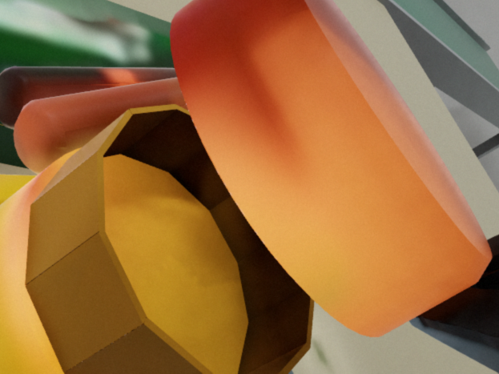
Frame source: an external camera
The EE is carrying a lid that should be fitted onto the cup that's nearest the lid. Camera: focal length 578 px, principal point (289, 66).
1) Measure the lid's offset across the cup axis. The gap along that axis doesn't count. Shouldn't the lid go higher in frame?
No
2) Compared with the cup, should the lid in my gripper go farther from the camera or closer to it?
It should go farther from the camera.
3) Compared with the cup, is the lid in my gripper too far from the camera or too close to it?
It's too close to the camera.
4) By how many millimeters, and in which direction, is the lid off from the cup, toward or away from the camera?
3.1 mm toward the camera
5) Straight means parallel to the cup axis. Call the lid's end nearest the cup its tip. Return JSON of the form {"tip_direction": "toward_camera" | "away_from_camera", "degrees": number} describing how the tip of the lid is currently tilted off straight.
{"tip_direction": "toward_camera", "degrees": 10}
